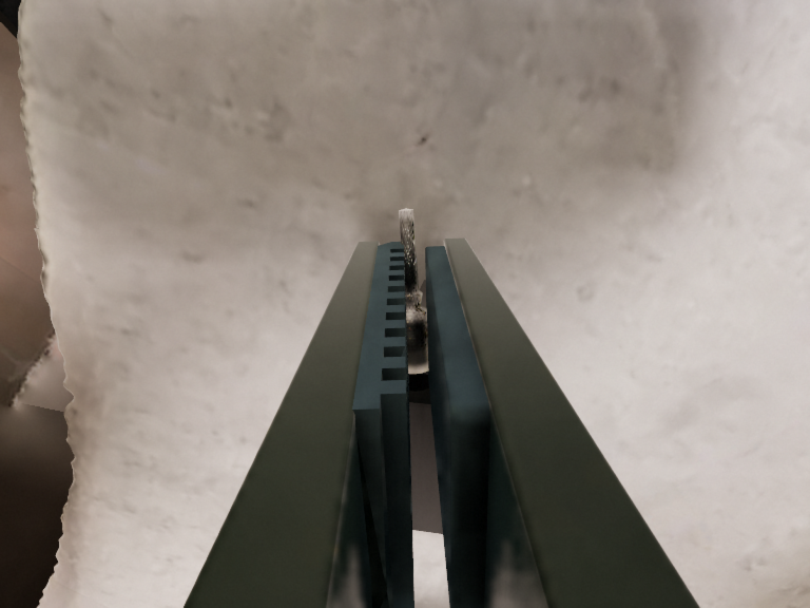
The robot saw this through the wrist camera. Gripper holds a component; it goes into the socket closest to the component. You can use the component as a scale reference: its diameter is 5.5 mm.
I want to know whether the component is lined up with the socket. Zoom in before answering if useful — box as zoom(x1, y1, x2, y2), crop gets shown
zoom(310, 210, 580, 480)
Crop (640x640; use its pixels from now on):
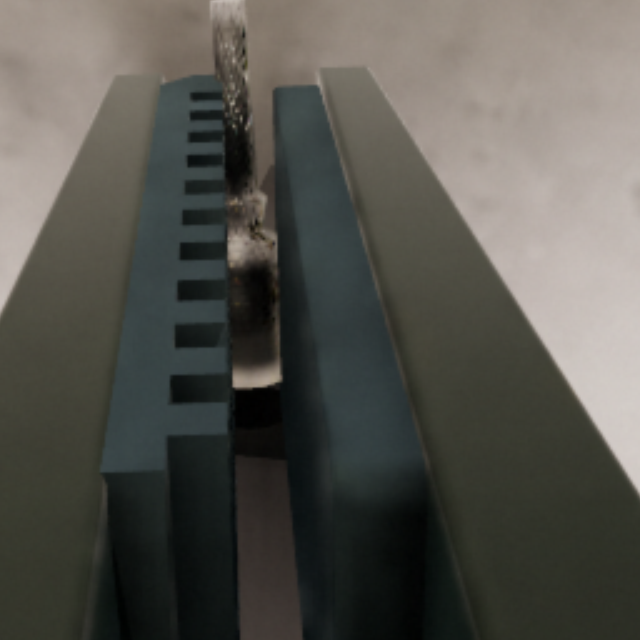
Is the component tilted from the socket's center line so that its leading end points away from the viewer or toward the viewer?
toward
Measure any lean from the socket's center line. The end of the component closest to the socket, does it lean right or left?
It leans right.
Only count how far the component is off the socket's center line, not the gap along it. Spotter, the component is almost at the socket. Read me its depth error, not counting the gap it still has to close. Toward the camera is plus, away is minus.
+3 mm
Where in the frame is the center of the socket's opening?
(249, 406)
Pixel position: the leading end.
(250, 382)
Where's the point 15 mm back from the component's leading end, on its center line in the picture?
(237, 176)
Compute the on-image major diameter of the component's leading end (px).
80
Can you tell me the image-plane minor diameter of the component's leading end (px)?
32
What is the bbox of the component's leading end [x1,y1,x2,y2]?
[211, 366, 290, 398]
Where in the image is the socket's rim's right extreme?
(293, 406)
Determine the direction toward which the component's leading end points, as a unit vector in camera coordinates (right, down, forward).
[0.06, 0.96, 0.28]
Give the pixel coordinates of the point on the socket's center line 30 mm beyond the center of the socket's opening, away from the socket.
(248, 1)
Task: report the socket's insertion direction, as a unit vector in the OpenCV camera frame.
[0.01, 0.93, 0.37]
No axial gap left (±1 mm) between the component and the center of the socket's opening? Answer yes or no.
no
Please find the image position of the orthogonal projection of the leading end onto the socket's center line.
(249, 362)
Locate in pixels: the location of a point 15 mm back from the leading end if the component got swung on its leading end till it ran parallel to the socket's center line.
(250, 181)
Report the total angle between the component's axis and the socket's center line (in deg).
6
